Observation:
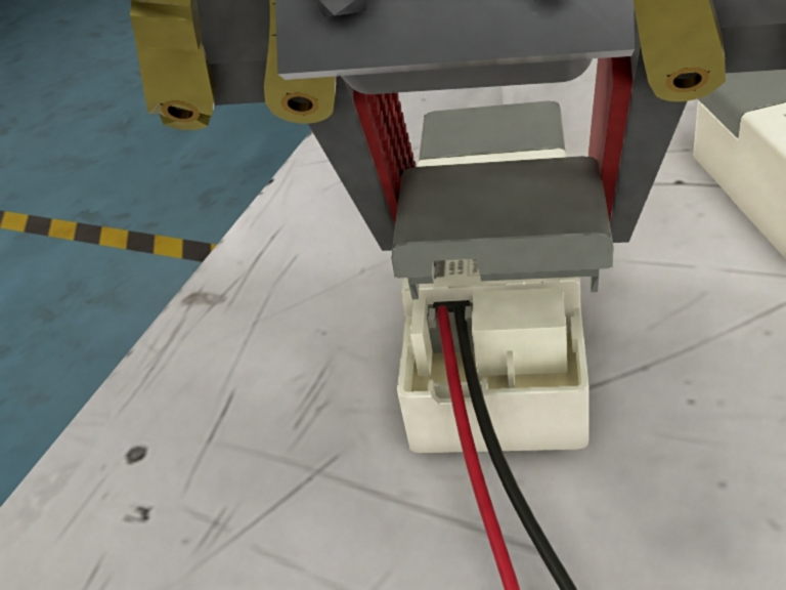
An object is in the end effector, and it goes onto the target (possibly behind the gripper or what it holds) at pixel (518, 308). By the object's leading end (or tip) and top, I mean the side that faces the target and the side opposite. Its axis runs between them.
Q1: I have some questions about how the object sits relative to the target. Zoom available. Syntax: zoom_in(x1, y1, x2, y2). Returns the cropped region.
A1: zoom_in(360, 110, 660, 410)
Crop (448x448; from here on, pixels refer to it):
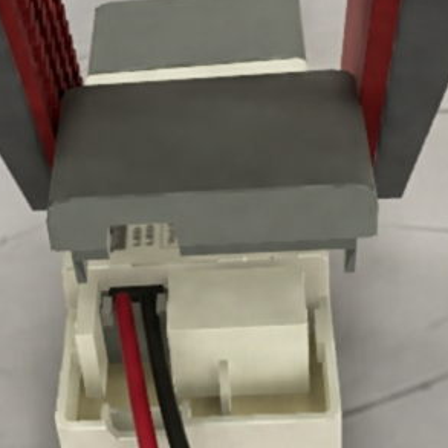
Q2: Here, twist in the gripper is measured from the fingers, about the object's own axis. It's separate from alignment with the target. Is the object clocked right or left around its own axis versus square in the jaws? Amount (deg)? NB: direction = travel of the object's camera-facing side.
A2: right, 1 deg
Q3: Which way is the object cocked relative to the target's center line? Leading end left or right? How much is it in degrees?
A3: left, 1 deg
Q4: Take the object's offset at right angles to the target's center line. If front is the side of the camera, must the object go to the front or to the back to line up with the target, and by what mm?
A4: To the back, 3 mm.
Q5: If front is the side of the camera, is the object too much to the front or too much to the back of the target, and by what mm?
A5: Too much to the front, 3 mm.
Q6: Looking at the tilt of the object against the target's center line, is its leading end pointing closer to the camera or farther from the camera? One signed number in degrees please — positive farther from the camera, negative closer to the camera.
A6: 0
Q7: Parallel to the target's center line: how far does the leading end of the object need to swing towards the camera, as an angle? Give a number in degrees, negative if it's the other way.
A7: 0
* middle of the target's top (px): (236, 297)
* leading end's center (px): (213, 228)
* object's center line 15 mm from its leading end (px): (207, 138)
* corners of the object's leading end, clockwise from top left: (87, 185), (340, 172), (354, 276), (78, 288)
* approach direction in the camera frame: [0.15, 0.74, 0.65]
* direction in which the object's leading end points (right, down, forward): [0.13, 0.74, 0.66]
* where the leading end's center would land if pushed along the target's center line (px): (220, 312)
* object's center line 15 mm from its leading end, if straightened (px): (205, 138)
